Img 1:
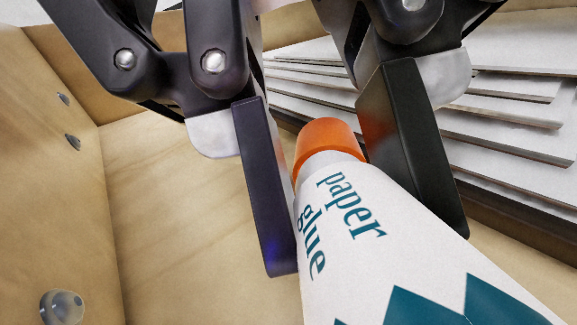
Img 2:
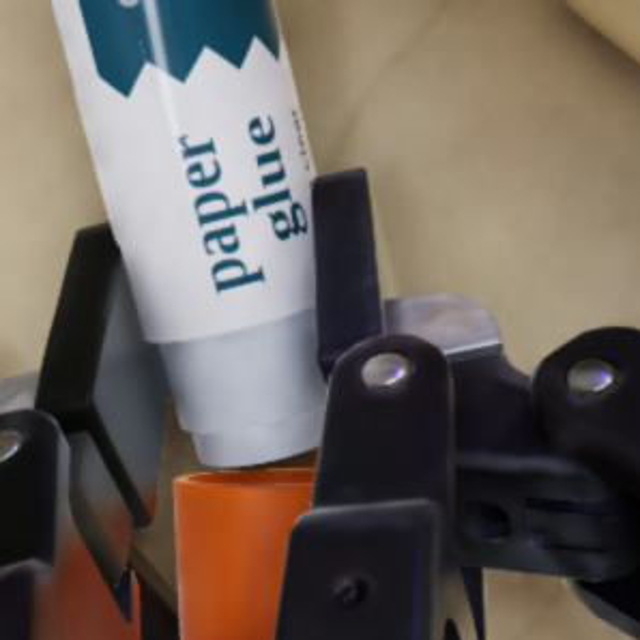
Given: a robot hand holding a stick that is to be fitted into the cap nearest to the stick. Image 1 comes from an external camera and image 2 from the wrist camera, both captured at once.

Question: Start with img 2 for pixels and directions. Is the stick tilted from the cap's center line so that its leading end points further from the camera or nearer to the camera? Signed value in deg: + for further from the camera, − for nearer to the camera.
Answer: 12
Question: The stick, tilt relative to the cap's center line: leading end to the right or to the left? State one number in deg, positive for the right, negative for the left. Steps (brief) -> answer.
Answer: Leading end at (275, 438)
50 mm back along its center line: (177, 59)
If it were straight, that would be at (268, 60)
The difference has a component of 87.4 px to the left
At about 7.79 px/mm, that's 87.4 / 7.79 = 11.2 mm
Its rear end leans asin(11.2 / 50) = 13° that way, so its leading end points to the right
Final answer: 13
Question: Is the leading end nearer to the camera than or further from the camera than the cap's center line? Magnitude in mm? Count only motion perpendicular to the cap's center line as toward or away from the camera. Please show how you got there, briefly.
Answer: Img 2: leading end at (275, 438), cap at (276, 476)
Img 1: leading end at (327, 179), cap at (329, 176)
Let g be the gap along the axis, d the offset away from img 2's camera, and s the offset to the right in img 2
s ≈ -0.1 mm
In img 2 it looks 5.0 mm out along the axis: 1.0 g + 0.08 d = 5.0
In img 1 it looks 0.9 mm out along the axis: 0.67 g + 0.73 d + 0.14 s = 0.9
Solving: g = 5.3 mm, d = -3.6 mm
Final answer: 3.6 mm nearer
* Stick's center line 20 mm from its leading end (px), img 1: (347, 215)
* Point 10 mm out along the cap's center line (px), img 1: (332, 196)
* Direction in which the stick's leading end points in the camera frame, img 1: [-0.05, -0.37, 0.93]
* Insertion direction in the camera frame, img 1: [0.08, -0.61, 0.79]
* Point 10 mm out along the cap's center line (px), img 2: (275, 402)
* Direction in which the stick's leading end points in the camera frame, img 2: [0.24, 0.95, 0.17]
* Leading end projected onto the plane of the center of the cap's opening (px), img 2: (275, 479)
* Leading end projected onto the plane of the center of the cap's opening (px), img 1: (326, 169)
